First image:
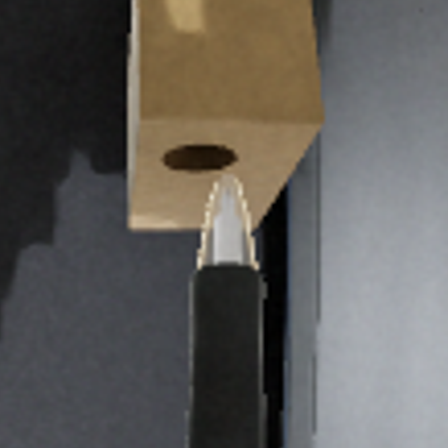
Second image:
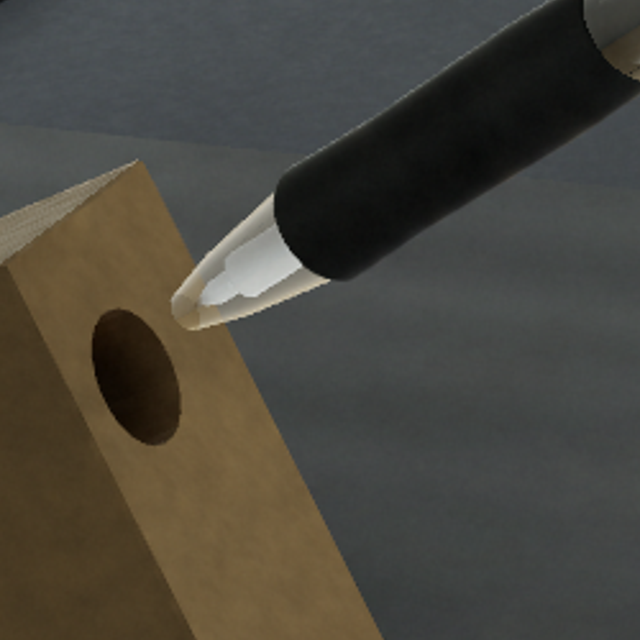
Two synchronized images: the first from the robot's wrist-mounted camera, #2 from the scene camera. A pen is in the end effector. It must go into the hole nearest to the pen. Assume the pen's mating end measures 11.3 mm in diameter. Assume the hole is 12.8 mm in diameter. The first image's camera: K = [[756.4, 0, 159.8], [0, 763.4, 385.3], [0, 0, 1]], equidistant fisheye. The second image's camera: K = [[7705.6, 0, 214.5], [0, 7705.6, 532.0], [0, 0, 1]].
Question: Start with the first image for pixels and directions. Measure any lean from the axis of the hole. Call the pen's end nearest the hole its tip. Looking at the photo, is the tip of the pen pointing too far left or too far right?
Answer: It's pointing too far right.
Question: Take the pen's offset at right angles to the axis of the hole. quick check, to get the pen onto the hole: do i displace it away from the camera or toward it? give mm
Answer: away from the camera, 2.5 mm
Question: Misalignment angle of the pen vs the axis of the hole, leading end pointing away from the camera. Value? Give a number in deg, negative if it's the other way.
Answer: 9.9
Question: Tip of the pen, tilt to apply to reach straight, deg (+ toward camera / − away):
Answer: 9.9°
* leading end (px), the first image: (227, 180)
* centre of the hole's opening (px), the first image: (199, 158)
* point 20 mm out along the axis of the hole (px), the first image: (204, 273)
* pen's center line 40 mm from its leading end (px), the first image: (226, 421)
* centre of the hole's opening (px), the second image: (136, 377)
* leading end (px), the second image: (185, 312)
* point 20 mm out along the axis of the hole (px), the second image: (315, 305)
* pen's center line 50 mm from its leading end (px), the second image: (581, 56)
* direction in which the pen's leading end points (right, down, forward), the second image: [-0.68, 0.42, 0.60]
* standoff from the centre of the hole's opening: 5.1 mm
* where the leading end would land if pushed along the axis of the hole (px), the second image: (140, 330)
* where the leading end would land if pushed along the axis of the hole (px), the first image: (225, 152)
